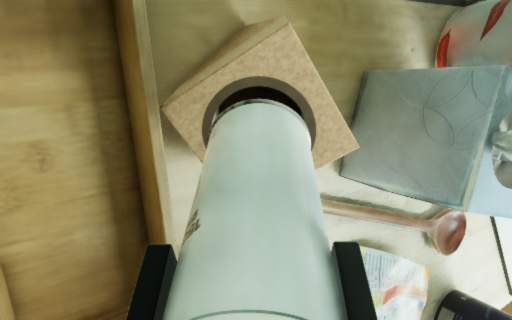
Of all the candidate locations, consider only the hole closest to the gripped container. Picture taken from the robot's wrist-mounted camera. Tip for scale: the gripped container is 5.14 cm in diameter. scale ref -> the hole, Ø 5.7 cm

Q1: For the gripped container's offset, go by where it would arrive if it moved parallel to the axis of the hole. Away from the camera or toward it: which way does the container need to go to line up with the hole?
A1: away

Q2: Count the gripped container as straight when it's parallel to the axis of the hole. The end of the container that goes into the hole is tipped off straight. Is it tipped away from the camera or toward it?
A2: toward

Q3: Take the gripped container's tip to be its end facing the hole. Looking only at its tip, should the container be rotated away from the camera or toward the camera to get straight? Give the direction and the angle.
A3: Away from the camera, 9°

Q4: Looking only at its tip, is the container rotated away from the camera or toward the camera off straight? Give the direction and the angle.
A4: Toward the camera, 9°
